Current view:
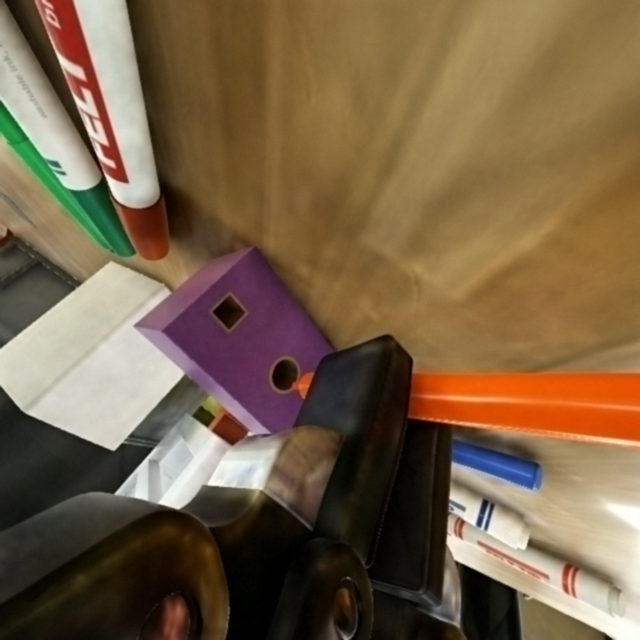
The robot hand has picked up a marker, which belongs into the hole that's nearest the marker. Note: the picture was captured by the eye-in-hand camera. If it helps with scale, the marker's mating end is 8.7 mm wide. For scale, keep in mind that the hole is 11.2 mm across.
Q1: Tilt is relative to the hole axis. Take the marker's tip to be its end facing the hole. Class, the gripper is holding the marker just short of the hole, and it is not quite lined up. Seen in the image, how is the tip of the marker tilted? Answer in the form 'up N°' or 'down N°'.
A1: down 6.7°
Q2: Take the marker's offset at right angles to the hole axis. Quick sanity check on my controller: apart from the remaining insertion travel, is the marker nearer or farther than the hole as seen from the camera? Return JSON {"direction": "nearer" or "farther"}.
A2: {"direction": "nearer"}
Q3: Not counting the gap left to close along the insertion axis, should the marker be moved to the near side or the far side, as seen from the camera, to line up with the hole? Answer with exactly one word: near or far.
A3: far
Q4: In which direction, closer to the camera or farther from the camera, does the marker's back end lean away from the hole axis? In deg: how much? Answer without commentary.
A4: 6.7° closer
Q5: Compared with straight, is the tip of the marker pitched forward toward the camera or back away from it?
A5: The tip is pitched back away from the camera.
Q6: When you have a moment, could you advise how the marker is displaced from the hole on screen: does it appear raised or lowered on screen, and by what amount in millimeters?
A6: Lowered, 2.5 mm
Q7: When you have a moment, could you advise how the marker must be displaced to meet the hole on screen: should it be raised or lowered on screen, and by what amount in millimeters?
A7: Raised, 2.5 mm
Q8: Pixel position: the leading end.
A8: (294, 385)
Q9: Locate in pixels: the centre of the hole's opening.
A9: (285, 374)
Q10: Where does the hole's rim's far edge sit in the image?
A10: (297, 378)
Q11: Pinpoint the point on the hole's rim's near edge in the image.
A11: (272, 371)
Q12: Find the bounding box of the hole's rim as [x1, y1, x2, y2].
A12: [272, 359, 297, 390]
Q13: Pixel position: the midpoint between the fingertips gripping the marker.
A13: (385, 381)
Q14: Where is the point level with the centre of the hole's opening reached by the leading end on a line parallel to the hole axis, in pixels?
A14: (278, 380)
